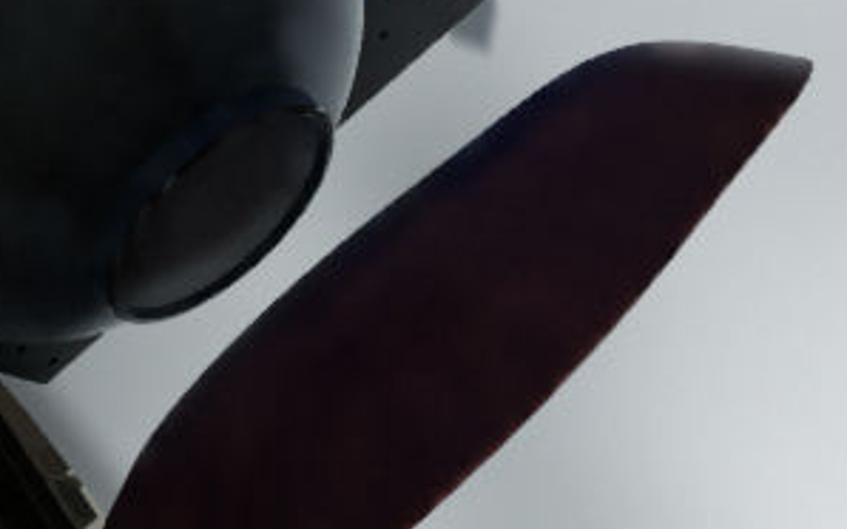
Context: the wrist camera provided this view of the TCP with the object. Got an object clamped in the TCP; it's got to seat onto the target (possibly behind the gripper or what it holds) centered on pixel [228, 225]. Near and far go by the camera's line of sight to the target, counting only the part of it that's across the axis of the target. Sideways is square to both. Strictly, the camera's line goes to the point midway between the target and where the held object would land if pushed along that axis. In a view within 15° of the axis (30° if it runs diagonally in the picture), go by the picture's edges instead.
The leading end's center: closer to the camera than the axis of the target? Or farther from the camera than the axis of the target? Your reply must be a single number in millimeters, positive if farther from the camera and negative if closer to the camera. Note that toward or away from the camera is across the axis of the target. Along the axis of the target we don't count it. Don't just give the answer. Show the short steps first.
Leading end at (323, 301), target at (228, 225)
Gap along the axis ≈ 23.4 mm
Pushed straight on, it lands at (246, 220)
Its miss has a component of 9.0 px farther from the camera
Scale that way ≈ 2.02 px/mm
Offset = 9.0 / 2.02 = 4.5 mm
=> 4.5
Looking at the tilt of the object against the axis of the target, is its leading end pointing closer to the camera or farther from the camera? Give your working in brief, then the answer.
If it were straight, the object would be seen about 76° from end-on
It's seen about 85° from end-on
Its tail end leans 85 - 76 = 9° farther from the camera, so its leading end points closer to the camera
=> Closer
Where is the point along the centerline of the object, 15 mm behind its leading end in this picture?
(379, 360)
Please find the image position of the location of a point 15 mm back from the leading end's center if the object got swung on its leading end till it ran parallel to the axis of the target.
(378, 359)
